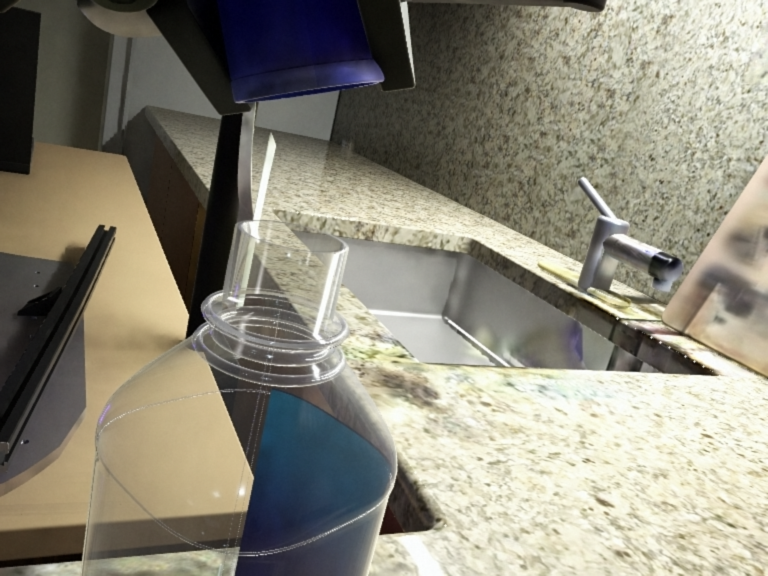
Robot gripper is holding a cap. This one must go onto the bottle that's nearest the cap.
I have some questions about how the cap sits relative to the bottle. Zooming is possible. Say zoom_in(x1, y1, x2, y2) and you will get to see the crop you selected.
zoom_in(120, 0, 550, 430)
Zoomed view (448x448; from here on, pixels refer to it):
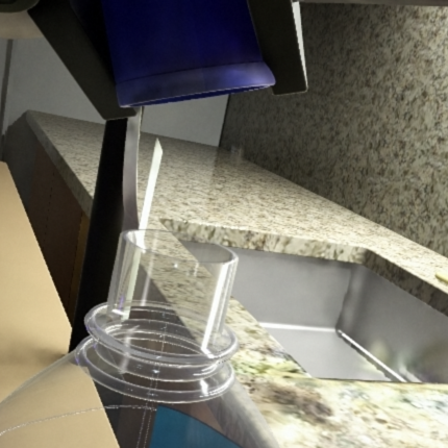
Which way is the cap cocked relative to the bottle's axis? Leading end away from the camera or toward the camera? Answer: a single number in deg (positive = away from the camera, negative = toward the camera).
-3
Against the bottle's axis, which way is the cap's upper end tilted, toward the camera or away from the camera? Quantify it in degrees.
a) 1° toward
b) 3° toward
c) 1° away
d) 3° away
d
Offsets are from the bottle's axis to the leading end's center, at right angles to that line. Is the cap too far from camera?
No
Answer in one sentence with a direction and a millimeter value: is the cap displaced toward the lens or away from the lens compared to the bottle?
It is displaced 2.0 mm toward the lens.
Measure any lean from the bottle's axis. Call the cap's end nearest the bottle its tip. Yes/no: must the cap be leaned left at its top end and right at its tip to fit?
no
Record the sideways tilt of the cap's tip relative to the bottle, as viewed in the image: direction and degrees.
Right, 21°
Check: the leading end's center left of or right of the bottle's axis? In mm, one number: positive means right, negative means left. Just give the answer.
-2.1
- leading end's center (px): [198, 96]
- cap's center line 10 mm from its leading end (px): [189, 42]
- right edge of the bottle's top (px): [238, 257]
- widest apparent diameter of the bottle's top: 122 px
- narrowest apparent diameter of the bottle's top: 27 px
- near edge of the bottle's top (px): [177, 260]
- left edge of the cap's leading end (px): [119, 107]
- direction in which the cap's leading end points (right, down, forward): [0.14, 0.96, 0.26]
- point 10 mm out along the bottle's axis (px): [189, 199]
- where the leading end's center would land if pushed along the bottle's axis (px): [169, 246]
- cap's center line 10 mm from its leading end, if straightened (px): [208, 43]
